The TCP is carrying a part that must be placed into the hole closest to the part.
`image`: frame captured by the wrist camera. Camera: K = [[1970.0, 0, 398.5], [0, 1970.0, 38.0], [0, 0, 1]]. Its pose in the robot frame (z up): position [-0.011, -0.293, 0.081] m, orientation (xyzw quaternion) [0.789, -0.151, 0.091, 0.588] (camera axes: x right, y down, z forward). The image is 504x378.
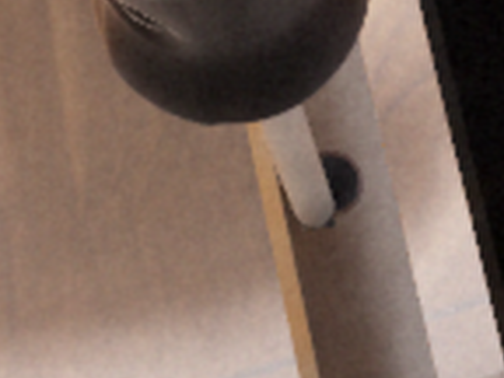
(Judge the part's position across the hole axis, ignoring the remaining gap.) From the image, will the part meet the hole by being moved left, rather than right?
No

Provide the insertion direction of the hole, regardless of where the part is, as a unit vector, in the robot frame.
[-0.23, -0.97, 0.00]

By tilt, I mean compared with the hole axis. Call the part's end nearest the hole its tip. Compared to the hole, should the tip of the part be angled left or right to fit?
Left.

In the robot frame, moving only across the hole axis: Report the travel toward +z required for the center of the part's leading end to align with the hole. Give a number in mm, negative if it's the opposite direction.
-7.8

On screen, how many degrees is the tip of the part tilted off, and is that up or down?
2°, up

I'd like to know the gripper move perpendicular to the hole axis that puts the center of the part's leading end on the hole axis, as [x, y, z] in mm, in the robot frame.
[4.5, -1.0, -7.8]

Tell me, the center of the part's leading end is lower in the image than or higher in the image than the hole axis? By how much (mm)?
lower, 8.8 mm
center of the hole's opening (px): (329, 183)
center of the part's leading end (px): (320, 222)
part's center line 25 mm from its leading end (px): (306, 184)
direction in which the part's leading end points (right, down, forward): [0.04, 0.30, 0.95]
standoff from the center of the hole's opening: 9.8 mm
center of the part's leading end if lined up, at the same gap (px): (332, 166)
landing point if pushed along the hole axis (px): (317, 237)
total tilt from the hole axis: 7 deg
